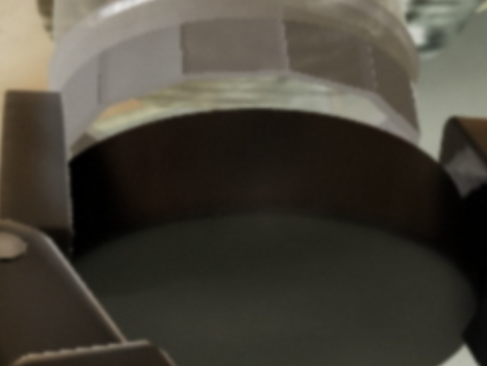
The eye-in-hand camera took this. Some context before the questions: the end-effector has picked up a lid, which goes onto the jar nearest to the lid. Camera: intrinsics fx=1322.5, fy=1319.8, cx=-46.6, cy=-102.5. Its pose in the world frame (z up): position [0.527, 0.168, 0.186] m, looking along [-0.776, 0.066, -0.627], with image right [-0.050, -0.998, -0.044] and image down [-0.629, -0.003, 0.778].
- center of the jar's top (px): [236, 165]
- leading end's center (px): [243, 225]
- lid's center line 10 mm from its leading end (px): [250, 302]
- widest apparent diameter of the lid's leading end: 427 px
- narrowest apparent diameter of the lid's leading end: 213 px
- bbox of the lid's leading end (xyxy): [35, 106, 462, 320]
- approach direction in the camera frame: [0.04, -0.78, 0.63]
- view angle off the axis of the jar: 63 deg
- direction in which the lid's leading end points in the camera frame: [0.07, -0.73, 0.68]
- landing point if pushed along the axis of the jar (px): [237, 167]
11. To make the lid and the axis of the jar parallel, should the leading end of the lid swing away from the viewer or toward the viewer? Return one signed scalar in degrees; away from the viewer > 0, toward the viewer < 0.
-5
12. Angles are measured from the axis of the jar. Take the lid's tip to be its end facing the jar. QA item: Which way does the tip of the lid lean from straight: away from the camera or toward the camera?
The tip leans 5° away from the camera.
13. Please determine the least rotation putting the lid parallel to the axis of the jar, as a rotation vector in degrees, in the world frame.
[1, -4, 0]
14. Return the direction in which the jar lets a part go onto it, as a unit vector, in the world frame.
[0.00, 0.00, -1.00]
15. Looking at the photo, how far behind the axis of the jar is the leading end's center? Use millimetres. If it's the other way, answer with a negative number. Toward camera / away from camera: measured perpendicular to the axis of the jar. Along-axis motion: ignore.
0.7
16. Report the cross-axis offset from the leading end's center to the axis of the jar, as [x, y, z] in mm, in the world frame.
[0.7, 0.2, 0.0]
